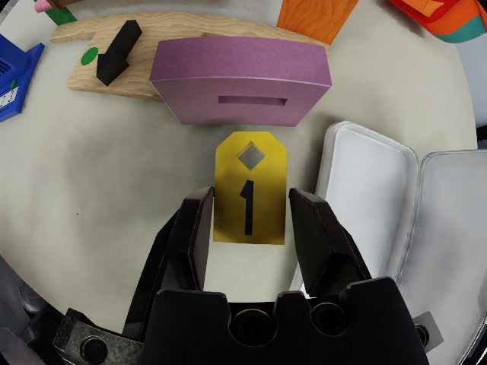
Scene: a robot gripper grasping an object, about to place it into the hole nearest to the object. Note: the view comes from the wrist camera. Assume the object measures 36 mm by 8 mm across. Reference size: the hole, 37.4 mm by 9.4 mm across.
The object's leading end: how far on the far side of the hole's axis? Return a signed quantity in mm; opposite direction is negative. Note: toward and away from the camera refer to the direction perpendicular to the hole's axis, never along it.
2.8
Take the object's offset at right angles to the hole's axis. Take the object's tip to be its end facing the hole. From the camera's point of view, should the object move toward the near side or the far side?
Toward the near side.
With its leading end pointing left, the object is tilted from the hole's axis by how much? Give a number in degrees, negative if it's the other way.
-1
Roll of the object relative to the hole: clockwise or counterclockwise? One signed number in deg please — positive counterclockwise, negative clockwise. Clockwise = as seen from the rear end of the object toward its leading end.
9
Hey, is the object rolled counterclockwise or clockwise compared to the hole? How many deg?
Counterclockwise, 9 degrees
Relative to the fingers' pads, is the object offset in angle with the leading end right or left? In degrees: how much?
0 degrees
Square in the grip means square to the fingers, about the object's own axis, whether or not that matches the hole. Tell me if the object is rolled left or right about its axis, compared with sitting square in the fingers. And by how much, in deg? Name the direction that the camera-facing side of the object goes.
Left, 9 degrees
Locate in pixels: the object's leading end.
(251, 133)
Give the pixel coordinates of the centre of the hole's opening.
(252, 100)
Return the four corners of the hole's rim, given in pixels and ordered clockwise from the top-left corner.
(216, 95), (287, 98), (284, 105), (218, 103)
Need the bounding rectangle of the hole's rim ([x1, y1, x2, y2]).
[216, 95, 287, 105]
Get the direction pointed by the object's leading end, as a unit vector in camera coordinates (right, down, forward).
[0.03, -1.00, 0.07]
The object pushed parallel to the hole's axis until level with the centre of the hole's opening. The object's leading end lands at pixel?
(251, 102)
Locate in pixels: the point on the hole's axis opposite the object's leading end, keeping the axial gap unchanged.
(252, 131)
